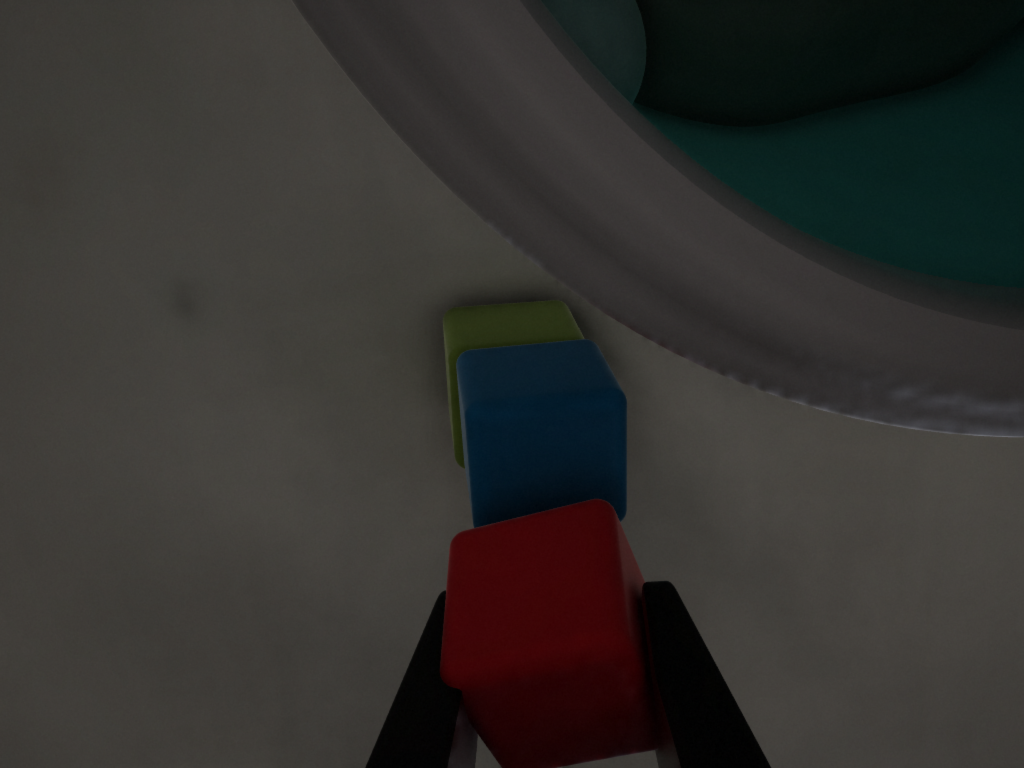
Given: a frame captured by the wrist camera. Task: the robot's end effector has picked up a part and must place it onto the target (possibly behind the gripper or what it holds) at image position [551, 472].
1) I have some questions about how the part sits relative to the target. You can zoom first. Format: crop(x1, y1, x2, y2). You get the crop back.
crop(300, 270, 750, 720)
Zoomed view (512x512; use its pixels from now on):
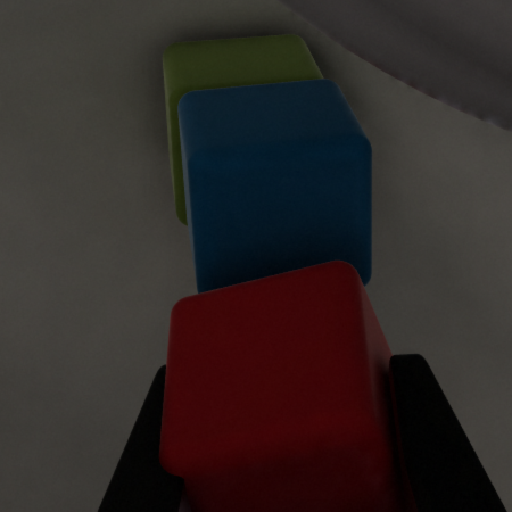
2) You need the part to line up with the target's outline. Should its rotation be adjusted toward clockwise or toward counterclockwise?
It should be adjusted toward clockwise.
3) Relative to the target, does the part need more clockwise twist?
Yes.
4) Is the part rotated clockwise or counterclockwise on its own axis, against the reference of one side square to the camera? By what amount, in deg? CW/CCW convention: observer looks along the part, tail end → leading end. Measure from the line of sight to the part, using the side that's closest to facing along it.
17° counterclockwise
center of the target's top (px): x=285, y=230
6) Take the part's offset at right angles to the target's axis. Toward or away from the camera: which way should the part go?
Toward the camera
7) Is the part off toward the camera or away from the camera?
away from the camera
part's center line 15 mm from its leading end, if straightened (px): x=308, y=407
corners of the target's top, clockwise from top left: x=192, y=161, x=373, y=145, x=371, y=293, x=202, y=311
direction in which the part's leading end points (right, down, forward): [0.01, -0.62, 0.78]
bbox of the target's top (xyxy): [192, 145, 373, 311]
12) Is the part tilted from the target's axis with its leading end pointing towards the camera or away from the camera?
towards
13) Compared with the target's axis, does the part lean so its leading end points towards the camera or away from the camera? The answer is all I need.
towards
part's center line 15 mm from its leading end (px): x=292, y=429
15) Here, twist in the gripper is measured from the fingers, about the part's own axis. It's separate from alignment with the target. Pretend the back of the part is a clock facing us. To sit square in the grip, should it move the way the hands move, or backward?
It should move the way the hands move, 15°.
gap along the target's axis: 14 mm
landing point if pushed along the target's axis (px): x=273, y=278
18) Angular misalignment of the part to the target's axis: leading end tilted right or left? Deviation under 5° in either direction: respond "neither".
right
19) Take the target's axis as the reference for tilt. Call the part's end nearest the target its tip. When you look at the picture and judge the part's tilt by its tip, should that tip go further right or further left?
The tip should go further left.
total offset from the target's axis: 8 mm
